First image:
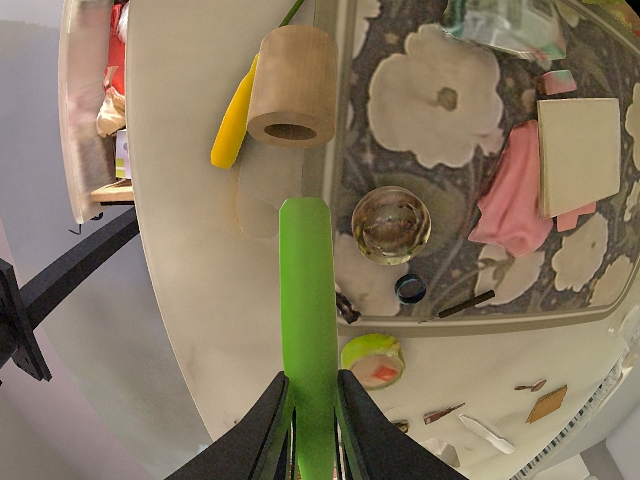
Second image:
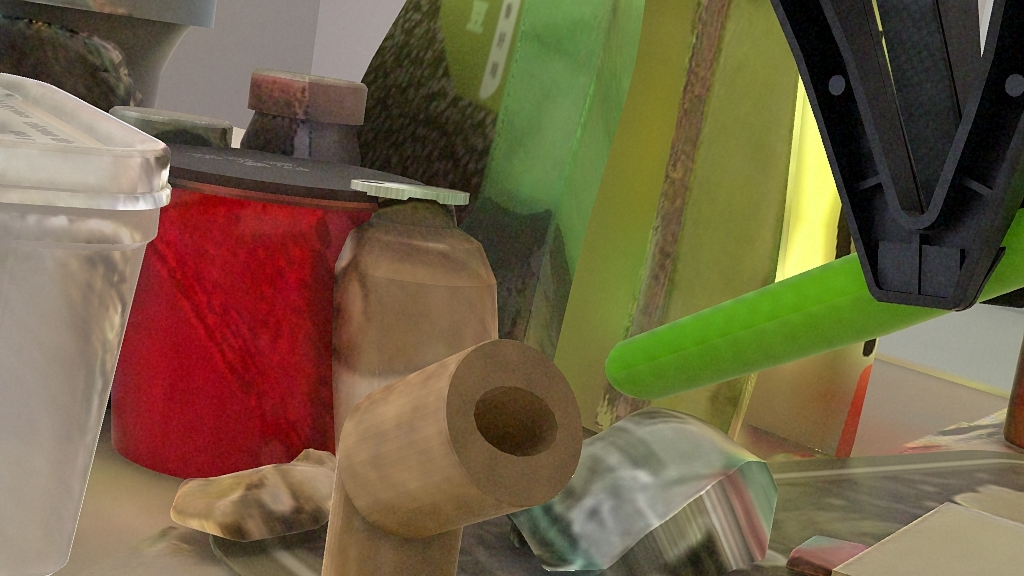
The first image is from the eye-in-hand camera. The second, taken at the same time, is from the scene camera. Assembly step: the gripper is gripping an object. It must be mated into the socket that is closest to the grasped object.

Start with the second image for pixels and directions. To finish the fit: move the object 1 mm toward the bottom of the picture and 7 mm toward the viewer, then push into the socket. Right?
No. Swing the object's tail end 5 degrees toward the viewer, pivoting on its leading end. Then make that move, and slide it straight in.
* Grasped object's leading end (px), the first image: (304, 200)
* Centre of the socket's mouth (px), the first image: (290, 132)
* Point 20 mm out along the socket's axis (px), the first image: (285, 188)
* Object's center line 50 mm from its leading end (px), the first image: (311, 358)
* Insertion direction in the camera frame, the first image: [0.06, -1.00, 0.08]
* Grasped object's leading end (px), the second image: (629, 374)
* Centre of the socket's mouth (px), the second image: (516, 421)
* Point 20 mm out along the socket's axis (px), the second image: (586, 395)
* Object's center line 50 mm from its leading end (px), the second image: (879, 291)
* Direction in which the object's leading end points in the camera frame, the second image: [-0.66, 0.28, 0.70]
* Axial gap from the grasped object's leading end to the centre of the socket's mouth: 24 mm
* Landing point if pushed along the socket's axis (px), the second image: (543, 405)
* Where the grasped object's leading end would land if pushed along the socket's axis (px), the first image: (309, 130)
